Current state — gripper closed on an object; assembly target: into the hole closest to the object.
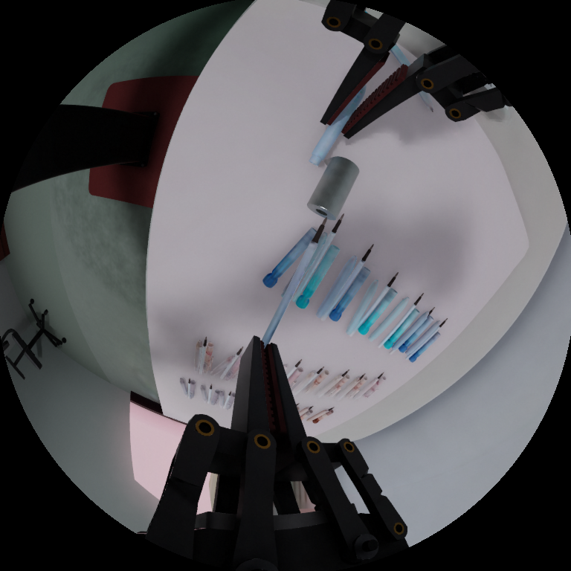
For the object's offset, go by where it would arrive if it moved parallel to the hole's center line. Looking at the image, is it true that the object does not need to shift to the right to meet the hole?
Yes
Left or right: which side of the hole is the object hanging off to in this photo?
right
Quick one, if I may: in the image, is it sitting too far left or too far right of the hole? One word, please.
right
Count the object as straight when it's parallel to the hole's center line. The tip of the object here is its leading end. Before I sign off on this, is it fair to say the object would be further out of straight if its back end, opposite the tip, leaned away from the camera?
No
